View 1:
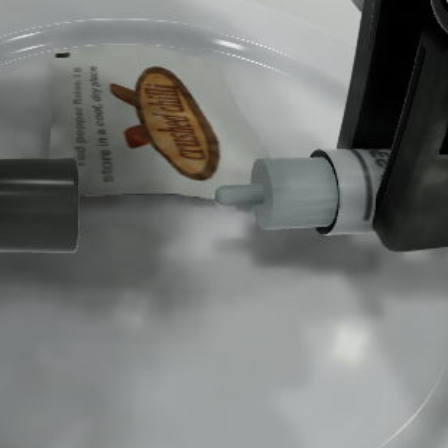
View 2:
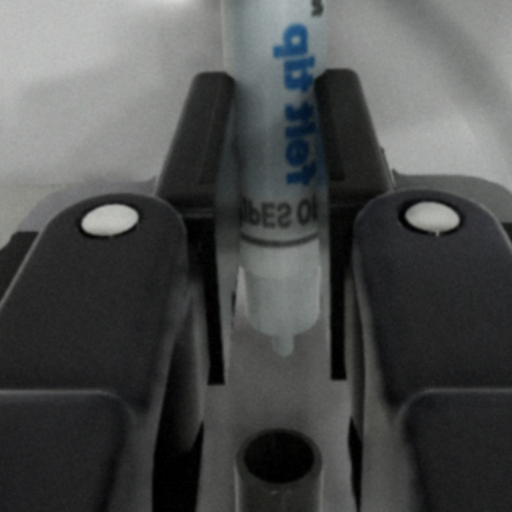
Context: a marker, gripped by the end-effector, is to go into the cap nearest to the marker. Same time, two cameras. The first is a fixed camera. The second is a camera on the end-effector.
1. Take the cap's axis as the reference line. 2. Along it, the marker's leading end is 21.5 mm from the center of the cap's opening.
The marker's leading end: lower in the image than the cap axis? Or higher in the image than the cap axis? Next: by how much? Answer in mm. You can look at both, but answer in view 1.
higher, 2 mm

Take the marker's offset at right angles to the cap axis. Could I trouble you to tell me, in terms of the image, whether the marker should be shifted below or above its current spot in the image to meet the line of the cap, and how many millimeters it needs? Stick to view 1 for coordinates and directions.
Below, 2 mm

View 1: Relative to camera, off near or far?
Near

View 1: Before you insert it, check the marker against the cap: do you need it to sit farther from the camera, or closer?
Farther

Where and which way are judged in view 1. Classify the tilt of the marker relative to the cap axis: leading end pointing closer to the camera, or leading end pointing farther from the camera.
farther

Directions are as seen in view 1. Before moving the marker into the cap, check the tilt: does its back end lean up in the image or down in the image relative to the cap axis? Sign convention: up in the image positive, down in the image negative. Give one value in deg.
6

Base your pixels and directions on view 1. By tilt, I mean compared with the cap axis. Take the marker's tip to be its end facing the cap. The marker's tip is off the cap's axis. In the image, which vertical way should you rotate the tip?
Up
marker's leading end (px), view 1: (214, 196)
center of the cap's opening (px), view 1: (76, 205)
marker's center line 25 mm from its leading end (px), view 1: (354, 191)
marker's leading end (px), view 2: (283, 354)
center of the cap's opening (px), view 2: (278, 456)
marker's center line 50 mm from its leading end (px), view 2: (275, 51)
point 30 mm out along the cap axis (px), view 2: (278, 294)
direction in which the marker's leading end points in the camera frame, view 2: [0.03, 0.95, 0.31]
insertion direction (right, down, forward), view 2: [0.01, 0.98, 0.20]
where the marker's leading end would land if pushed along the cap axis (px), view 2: (283, 471)
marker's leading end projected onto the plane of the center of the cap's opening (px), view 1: (77, 192)

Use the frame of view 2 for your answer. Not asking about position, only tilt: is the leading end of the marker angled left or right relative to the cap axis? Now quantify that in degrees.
right, 1°

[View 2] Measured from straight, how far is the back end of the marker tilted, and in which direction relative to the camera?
7°, toward the camera

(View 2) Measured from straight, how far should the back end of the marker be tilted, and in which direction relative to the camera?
7°, away from the camera
